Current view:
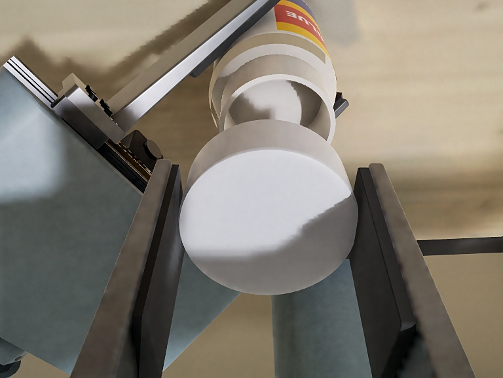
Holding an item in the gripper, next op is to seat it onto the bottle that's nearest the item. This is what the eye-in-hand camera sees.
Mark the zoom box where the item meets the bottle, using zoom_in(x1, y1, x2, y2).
zoom_in(130, 70, 400, 340)
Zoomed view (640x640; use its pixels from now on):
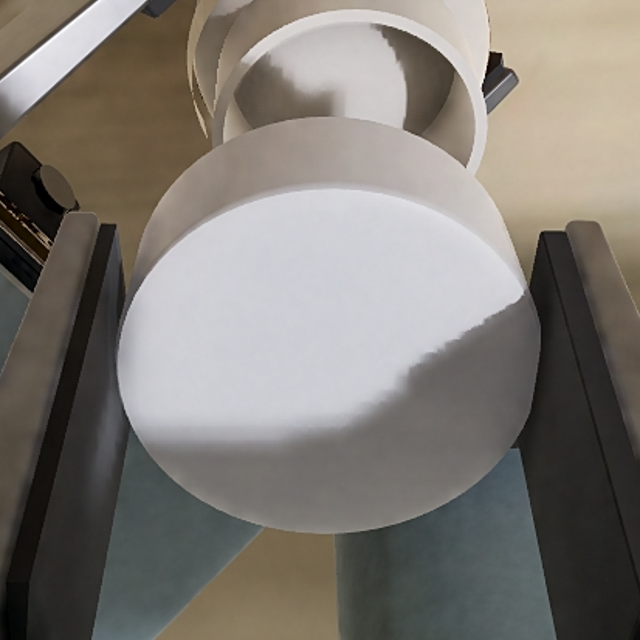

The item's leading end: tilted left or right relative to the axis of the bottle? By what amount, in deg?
0 degrees

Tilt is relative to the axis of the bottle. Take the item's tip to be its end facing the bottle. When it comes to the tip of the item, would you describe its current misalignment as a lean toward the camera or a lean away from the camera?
Away

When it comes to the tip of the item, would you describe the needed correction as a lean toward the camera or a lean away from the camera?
Toward

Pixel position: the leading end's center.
(324,295)

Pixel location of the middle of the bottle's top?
(349,140)

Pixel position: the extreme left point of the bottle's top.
(210,149)

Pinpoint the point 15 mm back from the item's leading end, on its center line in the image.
(327,358)

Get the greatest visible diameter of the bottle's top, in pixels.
277 px

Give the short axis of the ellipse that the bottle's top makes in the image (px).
240 px

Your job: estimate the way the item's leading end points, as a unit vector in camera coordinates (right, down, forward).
[0.00, -0.52, 0.86]

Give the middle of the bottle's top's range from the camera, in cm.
17.6 cm

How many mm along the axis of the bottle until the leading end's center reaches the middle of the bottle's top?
40 mm

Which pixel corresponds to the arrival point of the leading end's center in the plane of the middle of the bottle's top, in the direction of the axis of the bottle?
(318,140)

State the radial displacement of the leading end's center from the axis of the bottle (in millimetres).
5 mm
